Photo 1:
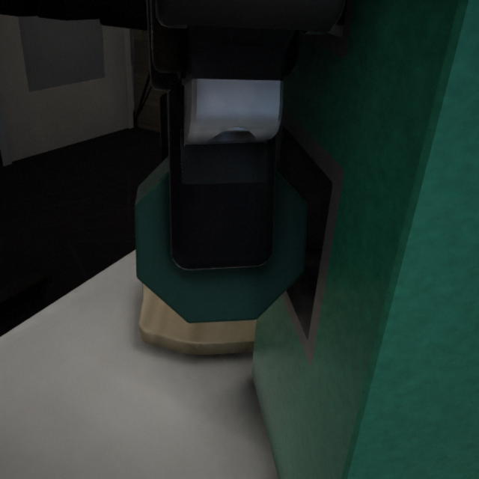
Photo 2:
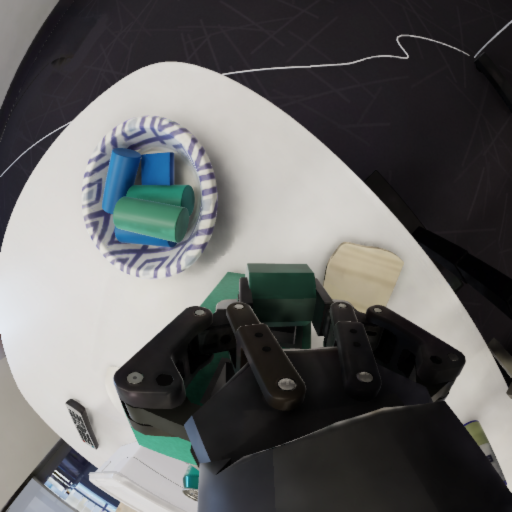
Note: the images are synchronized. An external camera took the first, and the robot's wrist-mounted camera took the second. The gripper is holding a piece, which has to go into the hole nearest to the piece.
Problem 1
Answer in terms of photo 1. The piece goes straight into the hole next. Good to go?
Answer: Not yet. Twist the piece 16.7° clockwise, as seen from its rear end. Move the piece 6.5 mm nearer to the camera. Then push it straight in.
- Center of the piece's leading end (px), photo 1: [283, 223]
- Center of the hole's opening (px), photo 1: [294, 225]
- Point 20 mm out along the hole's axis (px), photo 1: [216, 227]
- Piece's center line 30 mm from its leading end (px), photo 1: [170, 225]
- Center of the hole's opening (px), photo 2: [265, 322]
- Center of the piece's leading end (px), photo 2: [275, 320]
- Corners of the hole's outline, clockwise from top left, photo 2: [242, 304], [297, 312], [294, 344], [227, 333]
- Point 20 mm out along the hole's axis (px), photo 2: [268, 296]
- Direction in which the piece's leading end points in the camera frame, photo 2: [-0.05, 0.95, 0.32]
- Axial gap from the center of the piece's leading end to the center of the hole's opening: 1.2 mm
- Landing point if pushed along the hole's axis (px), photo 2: [274, 321]
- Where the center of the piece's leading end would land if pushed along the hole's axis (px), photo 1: [287, 223]
